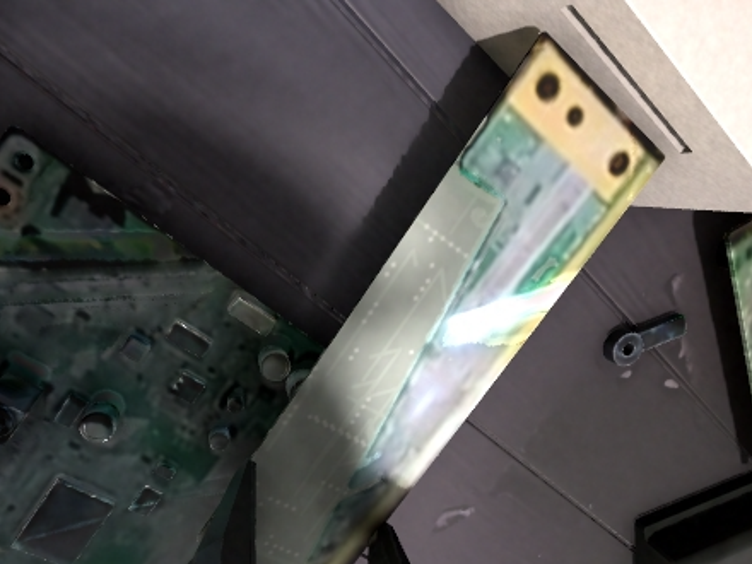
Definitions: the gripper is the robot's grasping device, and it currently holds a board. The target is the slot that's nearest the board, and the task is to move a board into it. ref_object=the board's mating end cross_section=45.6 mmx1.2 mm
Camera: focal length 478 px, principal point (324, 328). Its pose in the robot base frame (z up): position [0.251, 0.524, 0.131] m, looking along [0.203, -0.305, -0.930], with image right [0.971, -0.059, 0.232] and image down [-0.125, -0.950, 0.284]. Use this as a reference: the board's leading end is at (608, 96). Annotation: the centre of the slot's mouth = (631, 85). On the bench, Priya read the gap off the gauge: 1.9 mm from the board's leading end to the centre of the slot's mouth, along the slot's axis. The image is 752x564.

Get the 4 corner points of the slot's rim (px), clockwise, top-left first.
(560, 9), (571, 3), (693, 152), (680, 153)

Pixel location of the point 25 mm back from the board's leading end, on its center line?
(541, 189)

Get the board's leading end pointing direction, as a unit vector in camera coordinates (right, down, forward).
[0.55, -0.82, -0.17]

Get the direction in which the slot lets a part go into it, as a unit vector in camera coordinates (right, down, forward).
[0.57, -0.82, -0.11]

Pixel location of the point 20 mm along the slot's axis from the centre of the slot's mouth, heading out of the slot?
(575, 161)

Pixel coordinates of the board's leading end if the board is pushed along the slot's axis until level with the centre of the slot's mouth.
(613, 89)

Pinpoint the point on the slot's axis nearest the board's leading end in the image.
(625, 92)

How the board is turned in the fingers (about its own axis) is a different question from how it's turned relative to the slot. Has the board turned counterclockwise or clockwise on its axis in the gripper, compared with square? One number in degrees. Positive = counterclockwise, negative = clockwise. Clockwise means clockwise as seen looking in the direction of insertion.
0.9

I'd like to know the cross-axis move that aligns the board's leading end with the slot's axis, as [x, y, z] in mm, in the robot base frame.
[0.0, 0.0, 4.8]

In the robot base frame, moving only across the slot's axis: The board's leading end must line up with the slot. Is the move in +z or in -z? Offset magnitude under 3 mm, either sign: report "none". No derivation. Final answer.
+z

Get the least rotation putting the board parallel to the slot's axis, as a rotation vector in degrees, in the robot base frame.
[-2, 2, -2]

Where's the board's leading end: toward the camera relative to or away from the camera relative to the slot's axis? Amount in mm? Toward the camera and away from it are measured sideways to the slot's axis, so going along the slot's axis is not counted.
4.1 mm away

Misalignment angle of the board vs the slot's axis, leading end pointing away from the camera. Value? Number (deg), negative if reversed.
-3.7

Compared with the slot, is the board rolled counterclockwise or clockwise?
counterclockwise

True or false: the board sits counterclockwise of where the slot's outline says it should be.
True.
